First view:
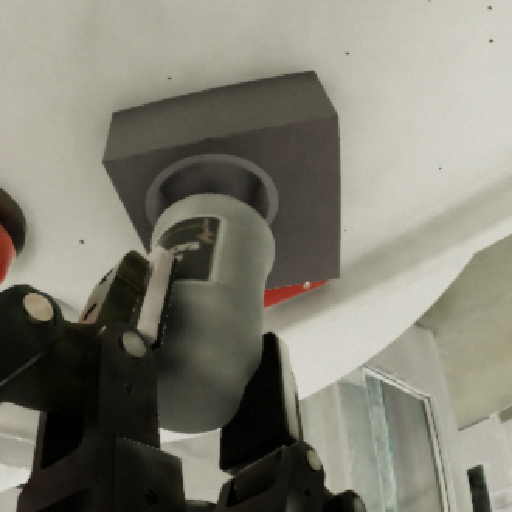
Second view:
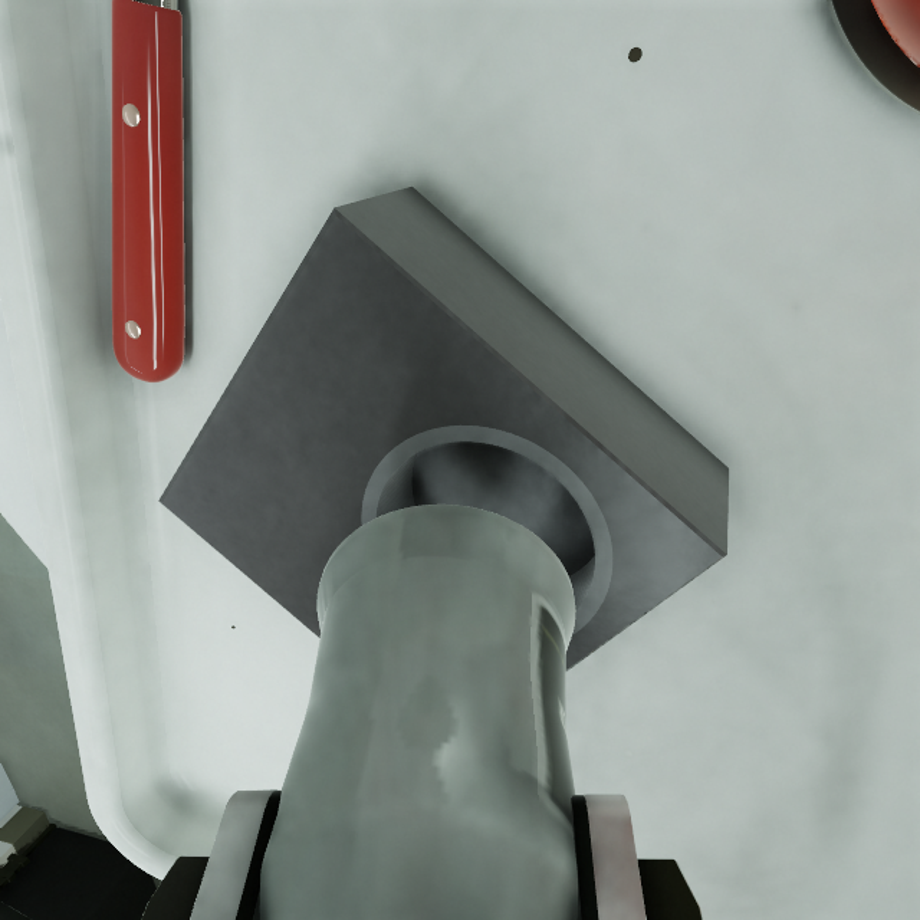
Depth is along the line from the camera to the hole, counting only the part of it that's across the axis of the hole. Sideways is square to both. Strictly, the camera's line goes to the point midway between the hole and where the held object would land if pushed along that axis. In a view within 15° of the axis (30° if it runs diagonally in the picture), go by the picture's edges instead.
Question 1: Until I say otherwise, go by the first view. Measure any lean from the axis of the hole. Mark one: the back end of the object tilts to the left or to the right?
left
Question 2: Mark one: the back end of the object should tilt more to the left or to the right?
right
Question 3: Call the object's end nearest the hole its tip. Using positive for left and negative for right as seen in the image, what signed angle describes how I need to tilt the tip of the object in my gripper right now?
8°
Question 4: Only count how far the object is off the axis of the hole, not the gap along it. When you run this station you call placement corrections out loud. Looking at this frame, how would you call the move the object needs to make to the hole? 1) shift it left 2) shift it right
2
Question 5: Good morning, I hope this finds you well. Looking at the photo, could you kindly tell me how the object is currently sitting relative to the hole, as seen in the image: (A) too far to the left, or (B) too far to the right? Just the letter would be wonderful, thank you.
A
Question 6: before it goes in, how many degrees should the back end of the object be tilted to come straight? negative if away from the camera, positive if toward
-15°
